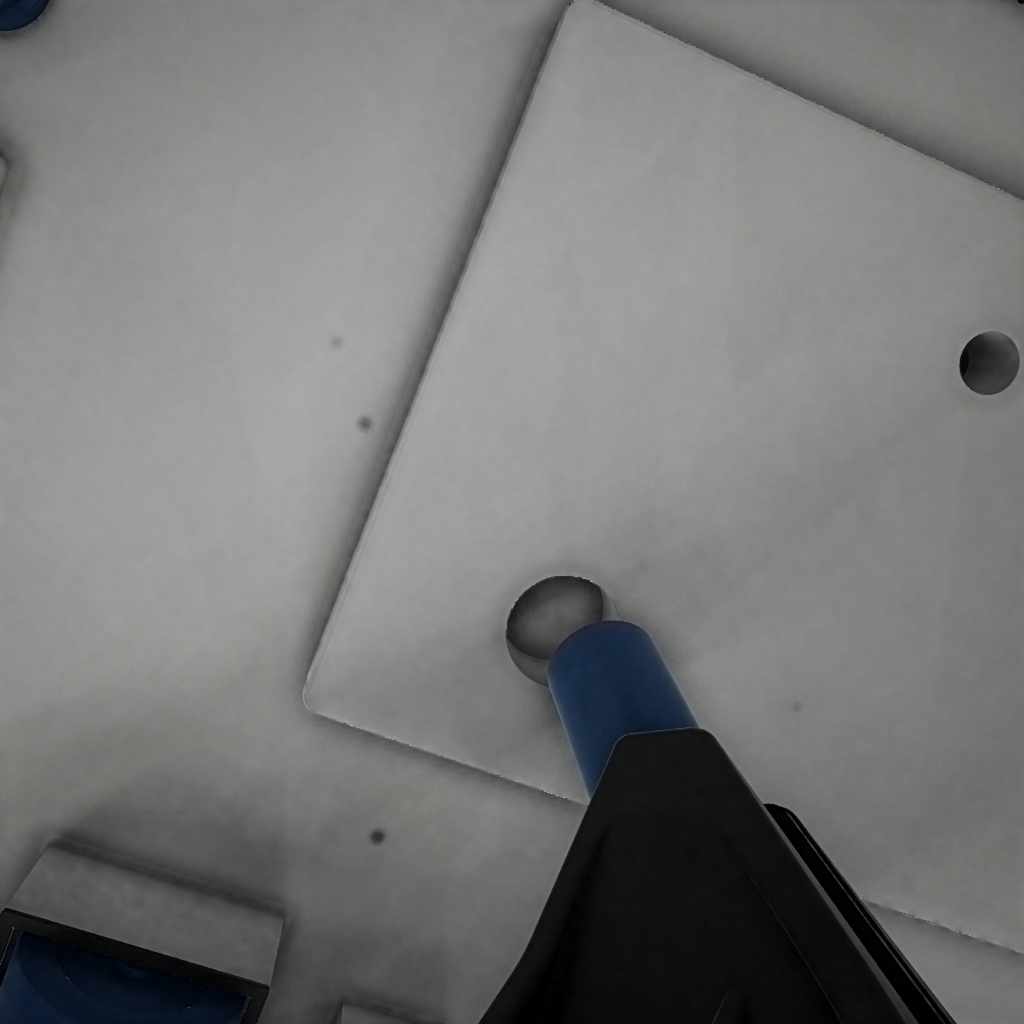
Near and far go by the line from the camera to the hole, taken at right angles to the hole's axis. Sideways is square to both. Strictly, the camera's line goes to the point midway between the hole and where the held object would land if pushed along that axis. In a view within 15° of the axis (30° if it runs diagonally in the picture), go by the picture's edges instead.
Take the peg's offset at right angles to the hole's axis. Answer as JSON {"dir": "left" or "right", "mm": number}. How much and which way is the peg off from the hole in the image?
{"dir": "right", "mm": 2.4}
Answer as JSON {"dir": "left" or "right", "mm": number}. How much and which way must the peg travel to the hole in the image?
{"dir": "left", "mm": 2.4}
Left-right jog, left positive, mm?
2.4 mm
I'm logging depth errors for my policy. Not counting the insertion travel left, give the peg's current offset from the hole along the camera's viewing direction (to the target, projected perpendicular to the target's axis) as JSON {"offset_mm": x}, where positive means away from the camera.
{"offset_mm": 4.7}
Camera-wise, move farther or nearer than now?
Nearer
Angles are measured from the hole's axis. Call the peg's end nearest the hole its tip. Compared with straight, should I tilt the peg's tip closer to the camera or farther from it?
Farther from the camera.
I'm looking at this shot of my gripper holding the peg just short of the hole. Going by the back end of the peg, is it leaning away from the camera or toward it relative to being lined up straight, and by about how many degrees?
Away from the camera, 20°
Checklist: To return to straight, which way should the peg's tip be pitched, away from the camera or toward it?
The tip should be pitched 20° away from the camera.
